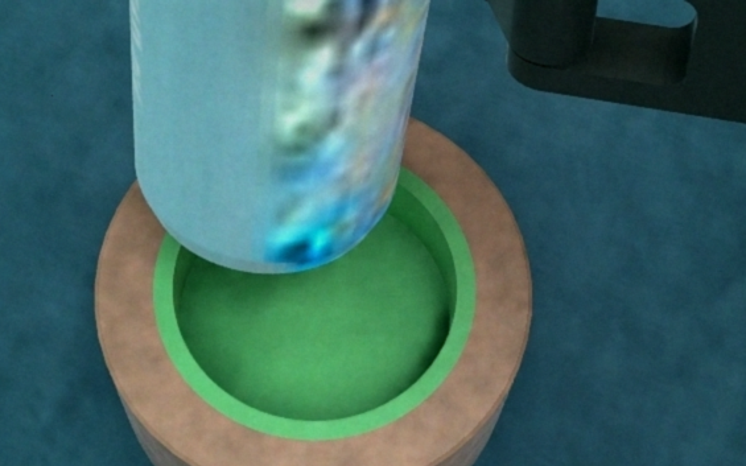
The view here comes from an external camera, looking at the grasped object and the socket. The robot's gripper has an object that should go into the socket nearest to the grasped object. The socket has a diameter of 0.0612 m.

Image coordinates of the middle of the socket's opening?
[315, 284]

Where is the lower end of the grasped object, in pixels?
[266, 182]

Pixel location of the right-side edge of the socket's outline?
[456, 279]

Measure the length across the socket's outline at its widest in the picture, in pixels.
284 px

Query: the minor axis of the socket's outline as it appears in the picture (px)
261 px

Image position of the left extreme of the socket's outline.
[172, 289]

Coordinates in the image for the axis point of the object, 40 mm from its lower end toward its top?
[276, 44]

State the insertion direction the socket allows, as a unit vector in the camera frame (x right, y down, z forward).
[-0.07, 0.40, 0.92]

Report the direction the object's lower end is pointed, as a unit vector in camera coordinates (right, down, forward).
[-0.13, 0.62, 0.77]

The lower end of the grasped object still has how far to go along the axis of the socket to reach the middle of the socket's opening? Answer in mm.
8 mm

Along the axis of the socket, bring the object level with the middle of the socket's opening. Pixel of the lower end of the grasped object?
[267, 199]

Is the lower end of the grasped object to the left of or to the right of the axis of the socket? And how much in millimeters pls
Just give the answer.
Left, 10 mm

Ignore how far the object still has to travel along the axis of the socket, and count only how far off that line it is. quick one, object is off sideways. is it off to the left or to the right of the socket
to the left

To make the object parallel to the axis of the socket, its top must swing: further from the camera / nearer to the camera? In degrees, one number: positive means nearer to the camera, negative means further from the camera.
15.2

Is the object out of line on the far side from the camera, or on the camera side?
On the far side from the camera, 21 mm.

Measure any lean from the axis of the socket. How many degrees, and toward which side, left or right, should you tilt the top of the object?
4.9 degrees, left

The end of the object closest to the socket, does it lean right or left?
It leans left.
